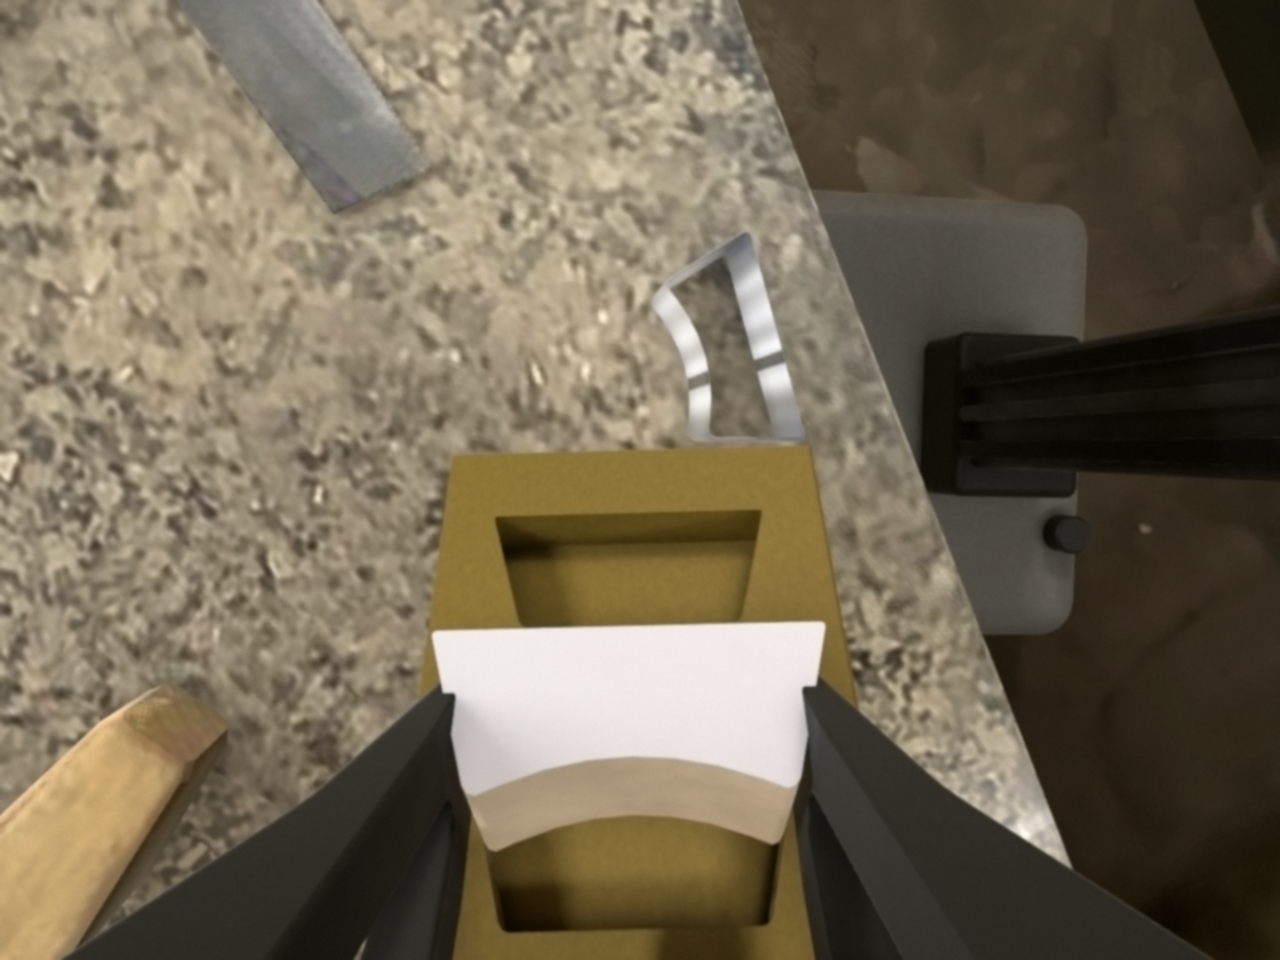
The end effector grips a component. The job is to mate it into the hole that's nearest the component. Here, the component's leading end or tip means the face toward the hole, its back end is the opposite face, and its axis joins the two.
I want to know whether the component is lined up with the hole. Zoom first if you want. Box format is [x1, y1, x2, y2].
[230, 240, 950, 960]
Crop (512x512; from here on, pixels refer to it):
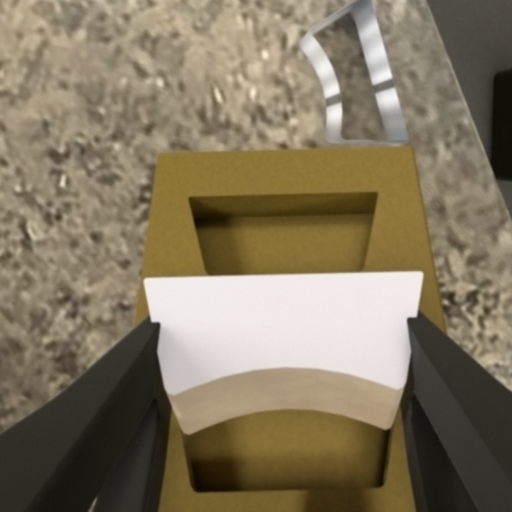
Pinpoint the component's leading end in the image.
[286, 374]
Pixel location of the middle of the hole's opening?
[287, 427]
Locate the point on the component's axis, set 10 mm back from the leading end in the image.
[285, 351]
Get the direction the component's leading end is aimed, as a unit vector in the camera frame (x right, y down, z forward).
[0.01, 0.65, 0.76]
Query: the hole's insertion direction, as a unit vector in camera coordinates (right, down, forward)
[0.01, 0.62, 0.78]
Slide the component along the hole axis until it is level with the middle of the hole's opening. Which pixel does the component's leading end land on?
[289, 423]
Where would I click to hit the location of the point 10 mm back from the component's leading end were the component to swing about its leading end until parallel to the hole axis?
[285, 353]
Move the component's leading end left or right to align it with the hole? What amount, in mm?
left, 0.4 mm
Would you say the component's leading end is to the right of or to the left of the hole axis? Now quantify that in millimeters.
right, 0.4 mm
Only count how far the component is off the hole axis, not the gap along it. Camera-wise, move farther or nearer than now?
Nearer
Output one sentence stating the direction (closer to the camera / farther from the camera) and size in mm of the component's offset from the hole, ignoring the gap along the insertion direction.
The component is 0.8 mm farther from the camera.
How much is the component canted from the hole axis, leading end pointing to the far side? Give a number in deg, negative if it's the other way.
-2.0
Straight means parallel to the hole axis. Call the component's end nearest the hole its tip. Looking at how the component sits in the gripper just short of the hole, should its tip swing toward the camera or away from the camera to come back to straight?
Its tip should swing 2.0° away from the camera.
